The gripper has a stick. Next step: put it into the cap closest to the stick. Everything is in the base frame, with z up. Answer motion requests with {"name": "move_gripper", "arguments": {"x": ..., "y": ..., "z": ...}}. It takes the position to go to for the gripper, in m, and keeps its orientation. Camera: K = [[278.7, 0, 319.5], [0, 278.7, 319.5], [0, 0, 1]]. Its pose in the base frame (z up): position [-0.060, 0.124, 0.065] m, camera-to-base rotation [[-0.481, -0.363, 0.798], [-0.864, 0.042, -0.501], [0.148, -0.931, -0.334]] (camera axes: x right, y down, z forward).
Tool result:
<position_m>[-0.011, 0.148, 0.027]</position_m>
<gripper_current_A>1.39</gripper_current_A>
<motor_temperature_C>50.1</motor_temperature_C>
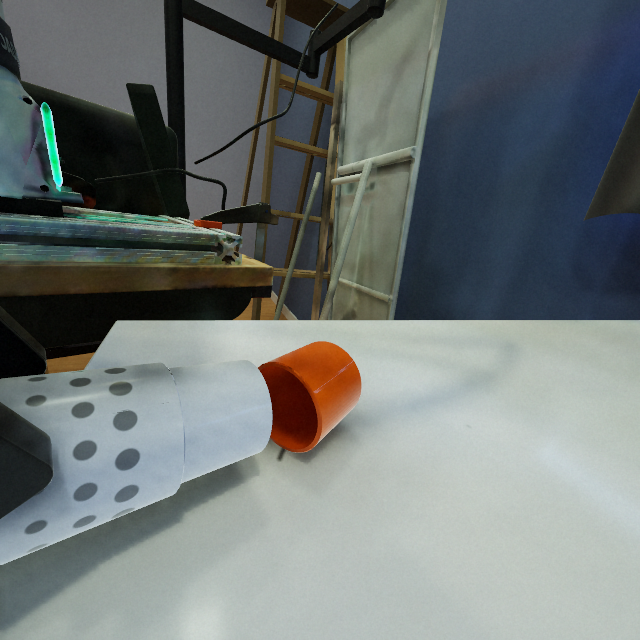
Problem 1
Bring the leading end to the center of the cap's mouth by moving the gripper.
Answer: {"name": "move_gripper", "arguments": {"x": -0.011, "y": 0.138, "z": 0.023}}

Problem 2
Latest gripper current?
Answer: 1.39 A
